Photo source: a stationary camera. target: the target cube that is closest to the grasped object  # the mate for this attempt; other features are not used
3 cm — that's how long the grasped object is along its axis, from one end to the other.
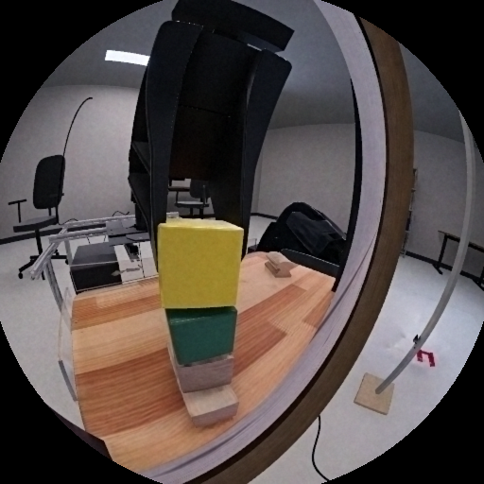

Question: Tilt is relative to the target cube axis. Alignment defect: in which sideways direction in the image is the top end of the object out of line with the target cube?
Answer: Right
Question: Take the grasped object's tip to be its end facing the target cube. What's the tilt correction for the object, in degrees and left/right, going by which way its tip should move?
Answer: 1.8° right
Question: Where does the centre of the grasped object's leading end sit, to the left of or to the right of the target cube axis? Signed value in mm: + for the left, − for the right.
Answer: -0.3
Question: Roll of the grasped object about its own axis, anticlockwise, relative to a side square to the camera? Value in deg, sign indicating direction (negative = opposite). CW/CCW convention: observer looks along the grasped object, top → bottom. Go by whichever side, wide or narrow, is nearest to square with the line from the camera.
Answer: 5.8
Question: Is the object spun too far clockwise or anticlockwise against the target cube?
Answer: clockwise
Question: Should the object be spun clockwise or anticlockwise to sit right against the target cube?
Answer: anticlockwise
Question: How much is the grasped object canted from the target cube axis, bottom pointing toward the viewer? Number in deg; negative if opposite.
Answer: 4.7
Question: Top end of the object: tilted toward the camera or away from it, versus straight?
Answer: Away
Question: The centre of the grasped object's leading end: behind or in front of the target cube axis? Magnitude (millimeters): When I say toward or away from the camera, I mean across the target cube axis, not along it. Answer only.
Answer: 0.5 mm behind
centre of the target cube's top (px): (195,296)
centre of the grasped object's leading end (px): (195,290)
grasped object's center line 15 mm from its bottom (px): (196,258)
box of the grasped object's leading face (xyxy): [161, 277, 237, 309]
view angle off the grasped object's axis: 62.3 degrees
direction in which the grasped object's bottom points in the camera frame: [-0.10, 0.98, 0.19]
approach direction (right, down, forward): [-0.09, 0.96, 0.27]
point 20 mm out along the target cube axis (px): (194,254)
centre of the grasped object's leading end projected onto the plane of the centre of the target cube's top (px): (196,296)
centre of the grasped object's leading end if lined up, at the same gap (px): (195,291)
